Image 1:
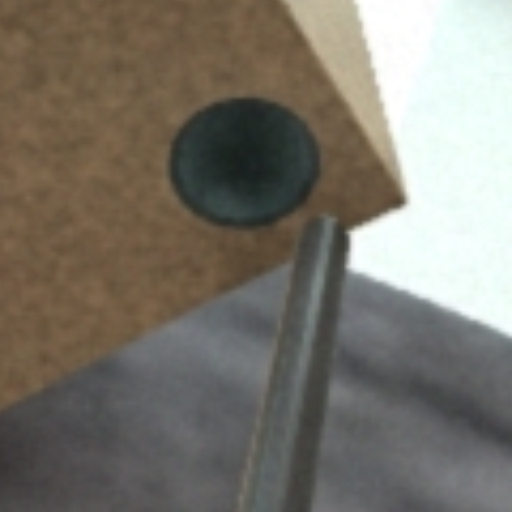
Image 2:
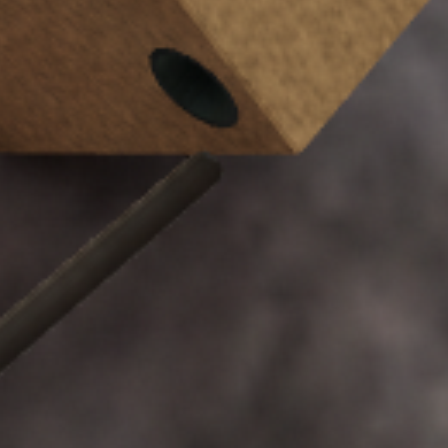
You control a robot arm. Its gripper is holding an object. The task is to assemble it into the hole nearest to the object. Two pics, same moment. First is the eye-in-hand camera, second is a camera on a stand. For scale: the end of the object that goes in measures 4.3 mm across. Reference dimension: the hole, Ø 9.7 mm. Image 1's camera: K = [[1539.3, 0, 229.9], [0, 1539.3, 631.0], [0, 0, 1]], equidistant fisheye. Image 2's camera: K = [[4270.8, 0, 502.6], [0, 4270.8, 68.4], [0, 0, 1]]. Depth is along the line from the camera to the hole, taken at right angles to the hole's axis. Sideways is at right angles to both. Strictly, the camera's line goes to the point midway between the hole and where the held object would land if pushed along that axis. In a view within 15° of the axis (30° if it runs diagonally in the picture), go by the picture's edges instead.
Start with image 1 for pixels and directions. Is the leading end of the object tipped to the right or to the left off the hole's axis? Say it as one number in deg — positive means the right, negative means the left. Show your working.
Leading end at (325, 233)
30 mm back along its center line: (278, 493)
If it were straight, that would be at (365, 496)
The difference has a component of 85.9 px to the left
At about 16.84 px/mm, that's 85.9 / 16.84 = 5.1 mm
Its back end leans asin(5.1 / 30) = 10° that way, so its leading end points to the right
So: 10

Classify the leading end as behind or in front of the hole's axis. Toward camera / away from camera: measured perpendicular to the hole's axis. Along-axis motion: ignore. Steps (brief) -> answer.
Image 1: leading end at (325, 233), hole at (244, 164)
Image 2: leading end at (213, 162), hole at (193, 88)
Let g be the gap along the axis, d the offset away from image 1's camera, and s the offset to the right in image 1
s ≈ 5.4 mm
In image 1 it looks 5.6 mm out along the axis: 0.48 g + 0.88 d - 0.04 s = 5.6
In image 2 it looks 4.5 mm out along the axis: 0.9 g + 0.32 d - 0.28 s = 4.5
Solving: g = 5.4 mm, d = 3.7 mm
So: Behind

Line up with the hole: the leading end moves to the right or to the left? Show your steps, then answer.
Leading end at (325, 233), hole at (244, 164)
Gap along the axis ≈ 5.3 mm
Pushed straight in, it lands at (319, 198)
Its miss has a component of 70.9 px to the right
Scale that way ≈ 13.08 px/mm
Offset = 70.9 / 13.08 = 5.4 mm
So: Left
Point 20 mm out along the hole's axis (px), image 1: (256, 310)
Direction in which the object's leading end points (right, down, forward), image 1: [0.14, -0.71, 0.69]
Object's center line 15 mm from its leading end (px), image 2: (108, 252)
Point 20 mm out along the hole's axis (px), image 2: (77, 222)
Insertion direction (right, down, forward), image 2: [0.56, -0.68, 0.47]
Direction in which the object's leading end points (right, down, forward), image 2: [0.69, -0.61, 0.39]
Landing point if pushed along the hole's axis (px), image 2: (243, 126)
